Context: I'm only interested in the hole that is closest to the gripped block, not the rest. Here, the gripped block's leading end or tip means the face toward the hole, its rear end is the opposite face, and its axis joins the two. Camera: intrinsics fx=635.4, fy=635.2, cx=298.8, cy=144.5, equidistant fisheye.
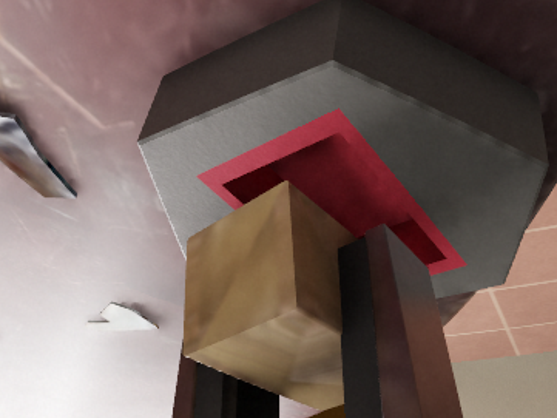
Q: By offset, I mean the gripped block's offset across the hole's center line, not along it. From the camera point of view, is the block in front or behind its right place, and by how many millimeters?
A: In front, 3 mm
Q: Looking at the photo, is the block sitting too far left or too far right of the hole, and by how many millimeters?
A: Too far left, 8 mm
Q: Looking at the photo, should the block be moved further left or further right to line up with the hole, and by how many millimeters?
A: Further right, 8 mm
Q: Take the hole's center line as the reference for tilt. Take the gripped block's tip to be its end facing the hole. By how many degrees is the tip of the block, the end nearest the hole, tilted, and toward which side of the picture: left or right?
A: 11° to the left
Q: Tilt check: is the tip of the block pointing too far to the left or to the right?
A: left
